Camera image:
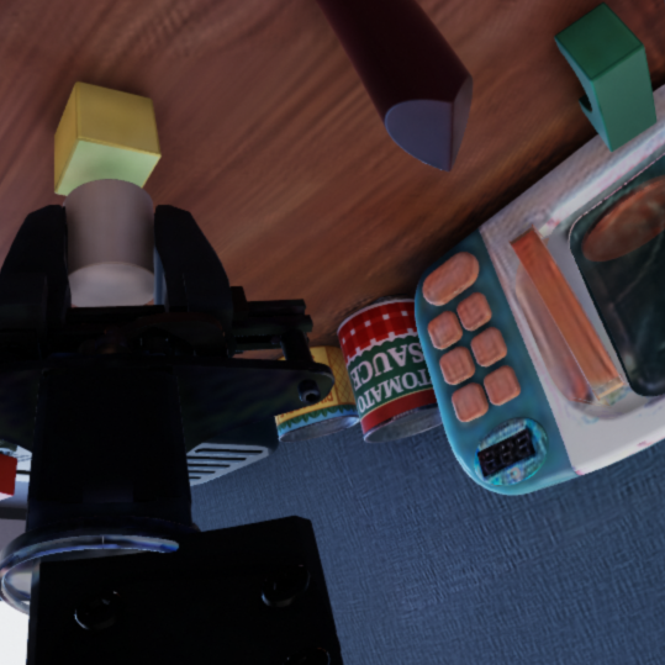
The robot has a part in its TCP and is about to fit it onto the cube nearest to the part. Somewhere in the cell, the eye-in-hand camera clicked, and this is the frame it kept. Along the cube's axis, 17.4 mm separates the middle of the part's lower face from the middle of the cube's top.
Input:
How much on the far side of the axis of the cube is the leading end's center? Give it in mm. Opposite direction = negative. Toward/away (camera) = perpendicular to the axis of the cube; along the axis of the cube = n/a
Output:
-3.7
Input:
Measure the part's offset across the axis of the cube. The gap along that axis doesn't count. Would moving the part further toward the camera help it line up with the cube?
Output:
No
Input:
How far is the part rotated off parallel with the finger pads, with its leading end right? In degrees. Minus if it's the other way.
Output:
-1
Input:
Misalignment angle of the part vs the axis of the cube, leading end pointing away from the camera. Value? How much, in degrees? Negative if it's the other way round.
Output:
-1
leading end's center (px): (107, 207)
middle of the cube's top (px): (106, 175)
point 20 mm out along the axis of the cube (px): (109, 221)
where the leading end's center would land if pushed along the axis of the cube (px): (105, 168)
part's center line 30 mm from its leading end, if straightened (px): (113, 288)
